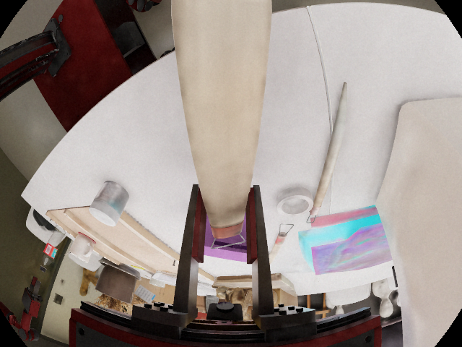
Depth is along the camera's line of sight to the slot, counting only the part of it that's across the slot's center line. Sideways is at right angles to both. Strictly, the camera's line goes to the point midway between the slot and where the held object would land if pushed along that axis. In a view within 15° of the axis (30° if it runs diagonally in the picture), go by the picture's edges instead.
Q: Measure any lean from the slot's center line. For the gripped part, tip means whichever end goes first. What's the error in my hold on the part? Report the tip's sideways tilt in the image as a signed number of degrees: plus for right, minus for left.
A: 5.0°
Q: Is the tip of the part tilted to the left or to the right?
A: The tip is tilted to the right.
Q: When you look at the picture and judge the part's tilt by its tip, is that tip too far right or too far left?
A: The tip is too far right.
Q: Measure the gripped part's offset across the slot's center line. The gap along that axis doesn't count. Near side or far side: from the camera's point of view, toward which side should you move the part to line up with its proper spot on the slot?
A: Far side
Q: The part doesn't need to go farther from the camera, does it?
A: Yes, it does.
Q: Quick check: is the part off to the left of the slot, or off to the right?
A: It's off to the left.
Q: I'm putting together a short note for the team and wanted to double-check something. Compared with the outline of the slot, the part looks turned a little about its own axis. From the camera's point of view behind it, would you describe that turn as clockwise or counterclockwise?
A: Counterclockwise
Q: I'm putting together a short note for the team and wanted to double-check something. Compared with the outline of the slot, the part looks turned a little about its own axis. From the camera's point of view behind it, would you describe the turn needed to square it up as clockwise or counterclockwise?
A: Clockwise
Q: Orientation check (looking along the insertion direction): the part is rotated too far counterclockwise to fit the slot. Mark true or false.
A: True
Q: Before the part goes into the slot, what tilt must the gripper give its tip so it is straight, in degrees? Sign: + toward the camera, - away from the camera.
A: +10.3°
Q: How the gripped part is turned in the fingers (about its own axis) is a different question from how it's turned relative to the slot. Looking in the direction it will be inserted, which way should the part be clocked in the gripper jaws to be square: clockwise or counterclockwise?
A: Clockwise
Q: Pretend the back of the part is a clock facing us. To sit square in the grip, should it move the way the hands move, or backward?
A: It should move the way the hands move, 13.1°.
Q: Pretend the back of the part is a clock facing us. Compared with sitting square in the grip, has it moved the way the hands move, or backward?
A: It has moved backward, 13.1°.
